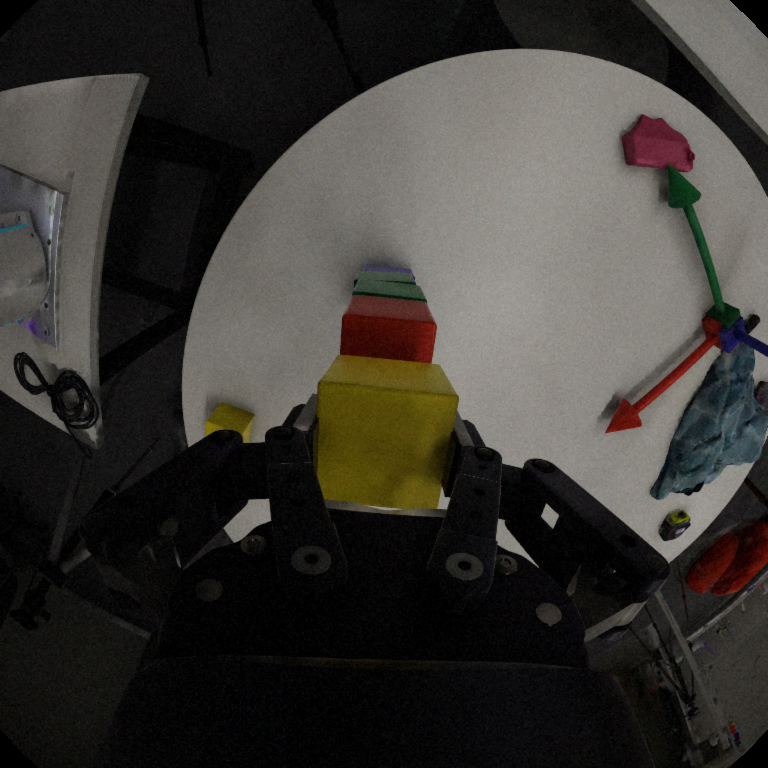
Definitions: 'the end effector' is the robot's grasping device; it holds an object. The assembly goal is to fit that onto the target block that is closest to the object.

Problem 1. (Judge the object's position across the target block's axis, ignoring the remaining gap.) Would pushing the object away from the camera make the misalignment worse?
Yes
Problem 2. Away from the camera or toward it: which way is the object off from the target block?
away
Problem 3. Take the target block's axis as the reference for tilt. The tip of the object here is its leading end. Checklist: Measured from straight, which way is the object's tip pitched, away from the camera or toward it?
The tip is pitched 10° away from the camera.
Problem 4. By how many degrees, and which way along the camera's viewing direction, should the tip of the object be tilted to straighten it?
10° toward the camera
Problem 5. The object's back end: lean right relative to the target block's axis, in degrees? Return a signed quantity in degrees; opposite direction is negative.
0
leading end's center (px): [383, 408]
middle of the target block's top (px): [385, 361]
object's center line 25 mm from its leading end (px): [383, 428]
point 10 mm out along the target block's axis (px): [385, 369]
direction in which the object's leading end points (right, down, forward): [0.00, -0.28, 0.96]
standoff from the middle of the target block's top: 25.7 mm
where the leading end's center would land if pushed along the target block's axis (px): [384, 384]
